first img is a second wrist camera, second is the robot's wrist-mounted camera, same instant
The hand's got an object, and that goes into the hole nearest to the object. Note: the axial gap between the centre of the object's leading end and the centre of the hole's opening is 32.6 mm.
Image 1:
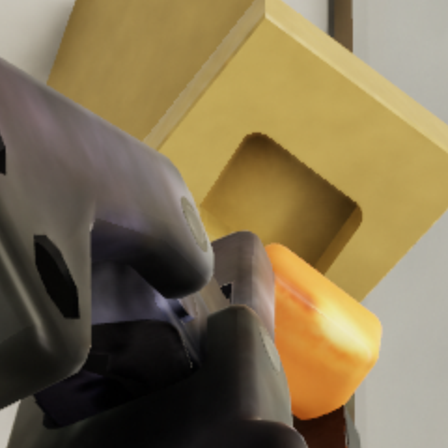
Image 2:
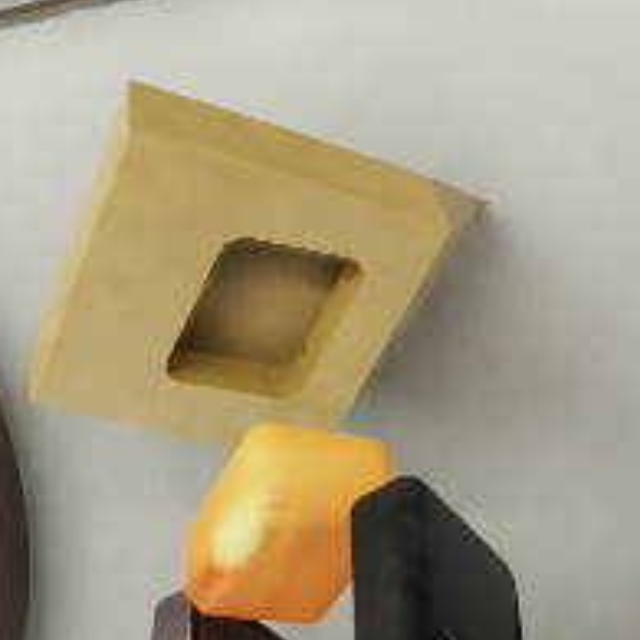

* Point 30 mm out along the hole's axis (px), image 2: (284, 481)
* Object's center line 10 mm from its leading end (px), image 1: (297, 350)
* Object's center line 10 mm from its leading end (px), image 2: (289, 555)

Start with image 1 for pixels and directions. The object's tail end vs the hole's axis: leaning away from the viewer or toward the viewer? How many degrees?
2 degrees toward
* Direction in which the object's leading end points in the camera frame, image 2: [-0.01, -0.75, 0.67]
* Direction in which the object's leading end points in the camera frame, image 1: [0.11, -0.43, 0.90]
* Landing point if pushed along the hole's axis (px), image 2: (258, 308)
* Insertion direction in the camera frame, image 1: [0.03, -0.45, 0.89]
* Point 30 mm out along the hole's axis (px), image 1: (283, 305)
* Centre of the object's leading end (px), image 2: (281, 483)
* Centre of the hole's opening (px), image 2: (263, 322)
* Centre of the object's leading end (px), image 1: (300, 314)

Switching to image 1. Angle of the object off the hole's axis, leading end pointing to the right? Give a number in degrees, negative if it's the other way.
4
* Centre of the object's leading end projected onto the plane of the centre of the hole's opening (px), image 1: (294, 215)
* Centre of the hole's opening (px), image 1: (280, 215)

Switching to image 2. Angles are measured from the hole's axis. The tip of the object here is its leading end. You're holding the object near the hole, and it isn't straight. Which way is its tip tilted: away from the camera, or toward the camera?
toward

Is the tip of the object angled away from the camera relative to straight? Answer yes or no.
no
